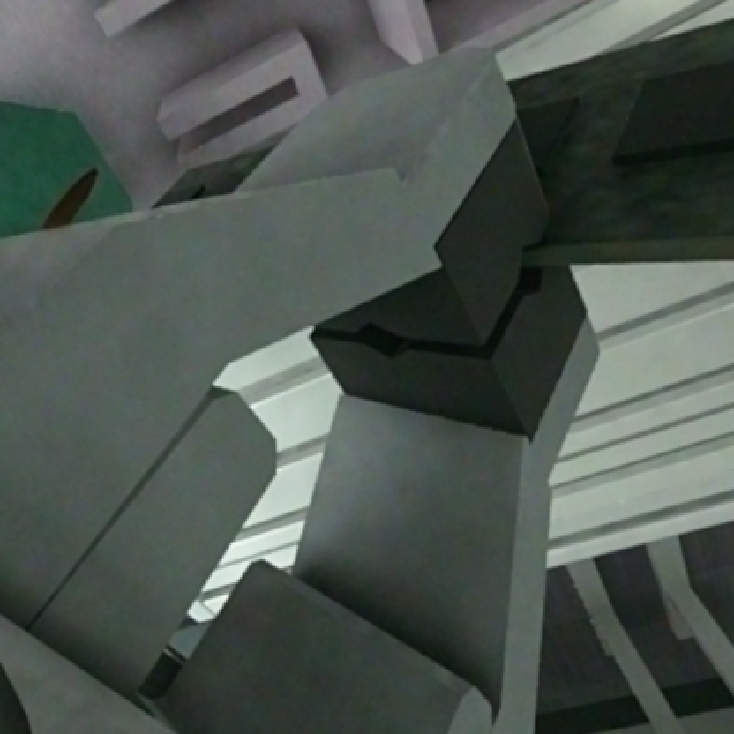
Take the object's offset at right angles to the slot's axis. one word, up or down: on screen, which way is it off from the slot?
down

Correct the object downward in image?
No

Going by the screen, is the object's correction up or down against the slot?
The correction is up on the screen.

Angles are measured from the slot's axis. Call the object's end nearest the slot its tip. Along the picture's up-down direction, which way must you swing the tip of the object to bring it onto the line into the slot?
Downward

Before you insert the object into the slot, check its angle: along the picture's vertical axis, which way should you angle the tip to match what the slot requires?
Down

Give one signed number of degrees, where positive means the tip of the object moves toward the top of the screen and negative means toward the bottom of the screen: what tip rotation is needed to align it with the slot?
-4

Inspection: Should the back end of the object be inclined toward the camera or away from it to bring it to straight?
The back end should be inclined 26° away from the camera.

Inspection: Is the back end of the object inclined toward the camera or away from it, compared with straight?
The back end is inclined 26° toward the camera.
